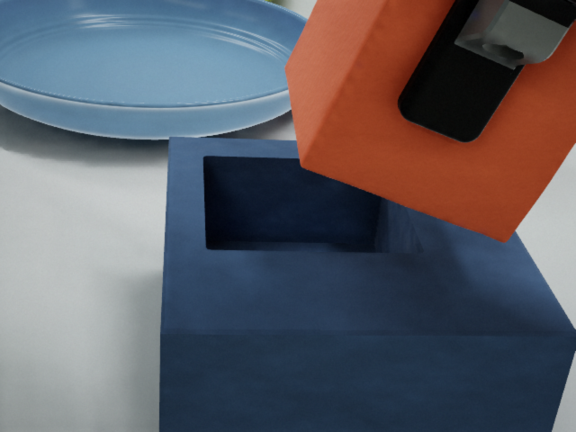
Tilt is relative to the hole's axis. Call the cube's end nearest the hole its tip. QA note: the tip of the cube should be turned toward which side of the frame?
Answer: Right
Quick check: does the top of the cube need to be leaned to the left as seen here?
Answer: Yes.
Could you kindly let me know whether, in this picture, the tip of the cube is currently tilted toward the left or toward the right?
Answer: The tip is tilted toward the left.
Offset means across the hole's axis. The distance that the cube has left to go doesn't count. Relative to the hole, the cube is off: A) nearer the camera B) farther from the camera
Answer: A
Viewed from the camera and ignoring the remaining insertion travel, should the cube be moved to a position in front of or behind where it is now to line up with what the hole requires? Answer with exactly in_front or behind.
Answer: behind
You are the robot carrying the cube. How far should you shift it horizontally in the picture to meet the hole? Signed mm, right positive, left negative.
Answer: -23 mm
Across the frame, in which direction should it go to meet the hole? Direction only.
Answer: left
